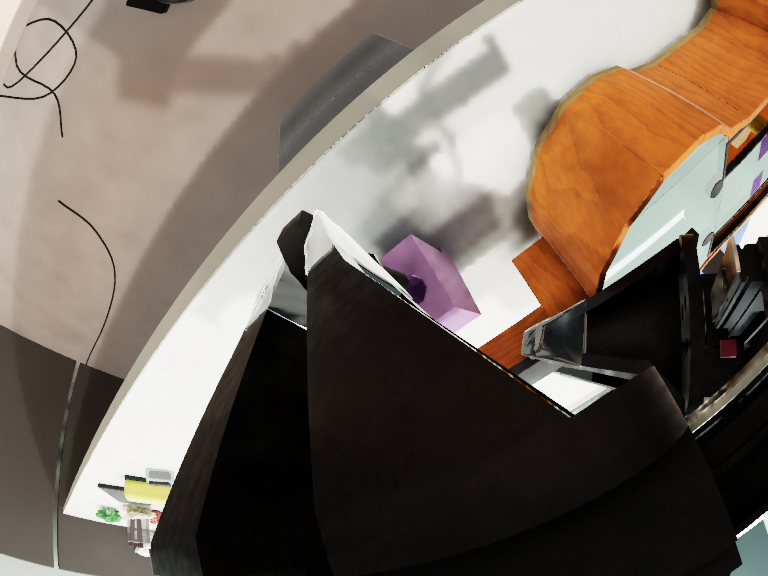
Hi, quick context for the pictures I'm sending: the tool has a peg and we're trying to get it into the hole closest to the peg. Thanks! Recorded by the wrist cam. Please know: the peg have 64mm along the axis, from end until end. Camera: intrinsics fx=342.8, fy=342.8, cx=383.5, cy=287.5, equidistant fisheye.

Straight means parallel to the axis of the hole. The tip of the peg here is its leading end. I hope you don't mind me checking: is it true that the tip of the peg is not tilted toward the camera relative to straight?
Yes
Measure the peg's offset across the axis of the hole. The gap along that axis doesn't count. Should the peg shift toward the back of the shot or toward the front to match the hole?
Toward the front
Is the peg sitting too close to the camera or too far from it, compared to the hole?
Too far
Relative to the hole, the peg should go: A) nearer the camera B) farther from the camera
A
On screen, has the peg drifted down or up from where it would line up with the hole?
Up
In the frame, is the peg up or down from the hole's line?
It's up from the line in the frame.
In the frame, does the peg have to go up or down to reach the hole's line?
It has to go down in the frame.
